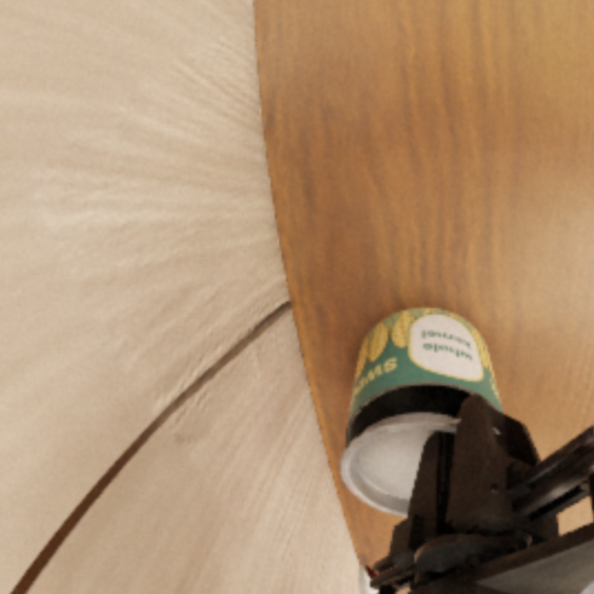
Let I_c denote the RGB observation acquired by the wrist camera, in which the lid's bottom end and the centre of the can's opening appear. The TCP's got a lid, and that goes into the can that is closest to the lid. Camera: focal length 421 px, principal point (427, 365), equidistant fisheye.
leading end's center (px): (426, 462)
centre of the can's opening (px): (426, 444)
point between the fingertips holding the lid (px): (474, 429)
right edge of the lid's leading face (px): (501, 463)
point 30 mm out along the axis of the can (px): (429, 506)
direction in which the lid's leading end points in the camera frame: [0.04, -0.66, 0.75]
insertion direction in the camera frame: [-0.03, -0.60, 0.80]
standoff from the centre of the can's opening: 5.6 mm
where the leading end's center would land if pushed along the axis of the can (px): (426, 451)
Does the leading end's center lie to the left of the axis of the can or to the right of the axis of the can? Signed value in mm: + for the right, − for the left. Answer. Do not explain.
-0.3
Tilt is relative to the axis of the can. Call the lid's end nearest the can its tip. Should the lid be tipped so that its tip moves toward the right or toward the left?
Its tip should move toward the left.
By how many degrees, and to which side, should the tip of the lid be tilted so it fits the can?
4.3° to the left
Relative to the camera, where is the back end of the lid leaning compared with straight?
Away from the camera
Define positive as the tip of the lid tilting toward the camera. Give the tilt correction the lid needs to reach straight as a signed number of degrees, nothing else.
-4.2
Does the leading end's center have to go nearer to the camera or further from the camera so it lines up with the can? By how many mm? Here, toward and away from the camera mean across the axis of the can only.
4.6 mm nearer
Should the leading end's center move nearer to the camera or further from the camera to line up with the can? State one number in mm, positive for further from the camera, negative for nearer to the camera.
-4.6
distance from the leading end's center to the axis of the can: 4.6 mm
